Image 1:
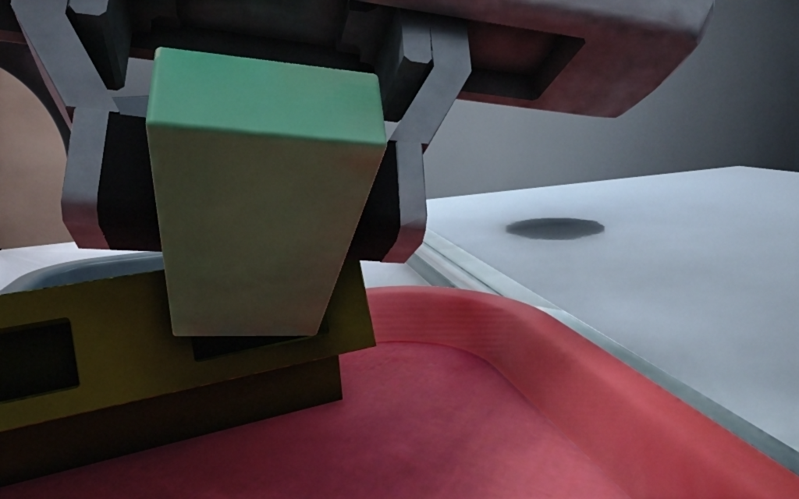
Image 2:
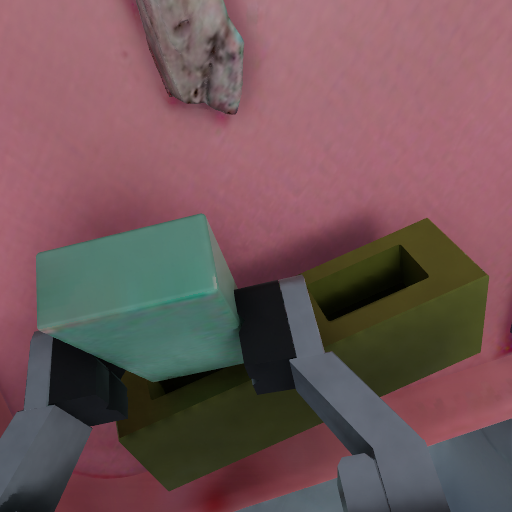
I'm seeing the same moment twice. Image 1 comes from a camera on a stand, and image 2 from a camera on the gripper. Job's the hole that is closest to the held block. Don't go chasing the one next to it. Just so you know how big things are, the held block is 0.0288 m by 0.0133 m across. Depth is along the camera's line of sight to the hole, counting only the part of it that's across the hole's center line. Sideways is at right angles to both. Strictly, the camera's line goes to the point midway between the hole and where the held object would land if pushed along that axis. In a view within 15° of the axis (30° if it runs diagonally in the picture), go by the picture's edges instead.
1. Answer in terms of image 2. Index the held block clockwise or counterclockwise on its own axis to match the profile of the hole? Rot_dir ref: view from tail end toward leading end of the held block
counterclockwise

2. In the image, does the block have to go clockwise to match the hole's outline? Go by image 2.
No.

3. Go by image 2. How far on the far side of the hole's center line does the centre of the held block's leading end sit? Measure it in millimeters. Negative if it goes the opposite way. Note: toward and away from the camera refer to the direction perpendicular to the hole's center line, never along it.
-2.6

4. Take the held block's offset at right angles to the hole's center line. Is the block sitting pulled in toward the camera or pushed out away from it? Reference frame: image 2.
Pulled in toward the camera, 2.6 mm.

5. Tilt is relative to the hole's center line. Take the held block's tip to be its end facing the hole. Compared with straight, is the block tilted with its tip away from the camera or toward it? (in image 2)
It's tilted with its tip away from the camera.

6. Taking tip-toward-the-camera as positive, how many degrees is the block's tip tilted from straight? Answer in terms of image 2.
-22 degrees

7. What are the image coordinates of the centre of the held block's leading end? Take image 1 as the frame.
[247, 307]

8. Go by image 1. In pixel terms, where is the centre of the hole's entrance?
[259, 316]

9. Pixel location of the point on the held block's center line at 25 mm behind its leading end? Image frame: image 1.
[254, 247]

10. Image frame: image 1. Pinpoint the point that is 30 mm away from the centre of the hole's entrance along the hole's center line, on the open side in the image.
[281, 309]

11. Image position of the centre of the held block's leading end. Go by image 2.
[200, 346]

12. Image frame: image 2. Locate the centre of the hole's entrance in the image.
[195, 356]

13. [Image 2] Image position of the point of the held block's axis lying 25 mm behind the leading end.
[178, 325]

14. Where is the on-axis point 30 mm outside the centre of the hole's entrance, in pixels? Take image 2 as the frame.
[156, 290]

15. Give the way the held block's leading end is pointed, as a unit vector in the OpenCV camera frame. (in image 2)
[0.19, 0.41, 0.89]

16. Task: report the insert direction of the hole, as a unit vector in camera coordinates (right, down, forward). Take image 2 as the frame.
[0.30, 0.70, 0.65]

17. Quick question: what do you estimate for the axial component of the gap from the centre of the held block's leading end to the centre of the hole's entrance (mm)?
6.0

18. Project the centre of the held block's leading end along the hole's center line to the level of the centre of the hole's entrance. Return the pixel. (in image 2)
[207, 358]

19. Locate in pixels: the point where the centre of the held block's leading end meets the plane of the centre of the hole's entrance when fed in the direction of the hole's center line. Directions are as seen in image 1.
[244, 309]
